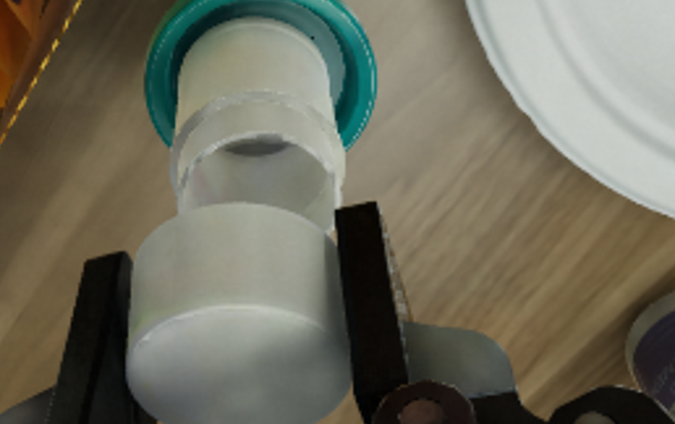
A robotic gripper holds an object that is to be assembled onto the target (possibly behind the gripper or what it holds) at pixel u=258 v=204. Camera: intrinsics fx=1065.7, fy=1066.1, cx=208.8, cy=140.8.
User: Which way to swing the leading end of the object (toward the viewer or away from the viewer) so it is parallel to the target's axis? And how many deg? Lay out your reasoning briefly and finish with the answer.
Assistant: If it were straight, the object would be seen about 38° from end-on
It's seen about 49° from end-on
Its tail end leans 49 - 38 = 11° away from the viewer, so its leading end points toward the viewer
So: Away, 11°
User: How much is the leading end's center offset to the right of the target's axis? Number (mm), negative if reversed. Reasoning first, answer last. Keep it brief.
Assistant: Leading end at (238,275), target at (258,204)
Gap along the axis ≈ 27.6 mm
Pushed straight on, it lands at (238,179)
Its miss has a component of 19.9 px to the left
Scale that way ≈ 5.63 px/mm
Offset = 19.9 / 5.63 = 3.5 mm
So: -3.5
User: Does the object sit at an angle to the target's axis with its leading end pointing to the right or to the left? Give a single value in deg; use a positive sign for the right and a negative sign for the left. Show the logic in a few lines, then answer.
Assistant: Leading end at (238,275)
20 mm back along its center line: (239,384)
If it were straight, that would be at (237,364)
The difference has a component of 1.2 px to the right
At about 7.18 px/mm, that's 1.2 / 7.18 = 0.2 mm
Its tail end leans asin(0.2 / 20) = 1° that way, so its leading end points to the left
So: -1
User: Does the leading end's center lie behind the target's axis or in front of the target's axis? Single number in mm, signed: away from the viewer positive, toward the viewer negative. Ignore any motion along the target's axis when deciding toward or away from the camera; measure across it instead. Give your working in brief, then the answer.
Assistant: Leading end at (238,275), target at (258,204)
Gap along the axis ≈ 27.6 mm
Pushed straight on, it lands at (238,179)
Its miss has a component of 25.0 px toward the viewer
Scale that way ≈ 4.72 px/mm
Offset = 25.0 / 4.72 = 5.3 mm
So: -5.3
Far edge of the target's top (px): (258,271)
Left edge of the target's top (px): (174,205)
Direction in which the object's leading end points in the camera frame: [0.01, -0.67, 0.74]
